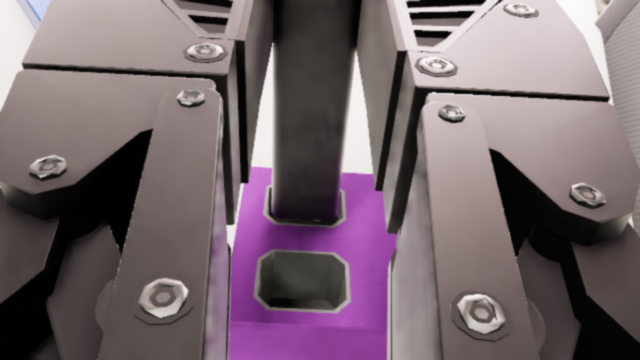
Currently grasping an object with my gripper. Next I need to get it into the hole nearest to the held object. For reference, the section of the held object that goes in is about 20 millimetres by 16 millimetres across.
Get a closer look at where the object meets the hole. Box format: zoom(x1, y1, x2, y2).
zoom(160, 10, 470, 320)
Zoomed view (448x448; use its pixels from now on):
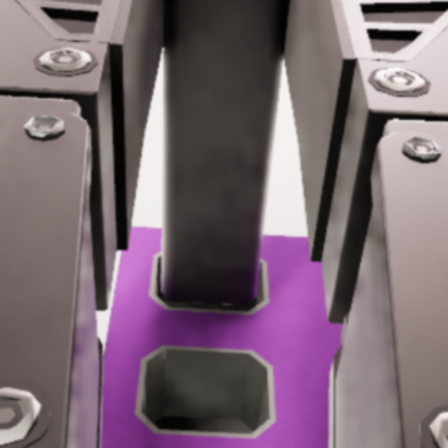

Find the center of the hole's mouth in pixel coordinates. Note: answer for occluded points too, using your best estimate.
(209, 278)

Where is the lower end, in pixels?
(208, 287)

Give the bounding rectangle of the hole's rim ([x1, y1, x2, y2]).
[155, 248, 264, 311]

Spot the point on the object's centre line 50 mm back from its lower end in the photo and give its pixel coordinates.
(221, 77)

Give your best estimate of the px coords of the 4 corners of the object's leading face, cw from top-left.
(171, 266), (247, 270), (248, 310), (167, 306)

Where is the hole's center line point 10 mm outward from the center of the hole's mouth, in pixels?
(212, 243)

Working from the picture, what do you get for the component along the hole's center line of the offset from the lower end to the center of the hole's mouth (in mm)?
1.5 mm

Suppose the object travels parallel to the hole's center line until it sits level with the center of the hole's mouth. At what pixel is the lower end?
(208, 292)

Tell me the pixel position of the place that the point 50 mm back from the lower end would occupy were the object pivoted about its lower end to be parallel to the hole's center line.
(226, 78)

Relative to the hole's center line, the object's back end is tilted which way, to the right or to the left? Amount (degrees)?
Left, 1.0°

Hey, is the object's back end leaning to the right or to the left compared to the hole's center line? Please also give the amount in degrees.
Left, 1.0°

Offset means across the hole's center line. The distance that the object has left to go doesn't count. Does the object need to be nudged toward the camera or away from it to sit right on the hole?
Away from it

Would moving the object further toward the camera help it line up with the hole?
No
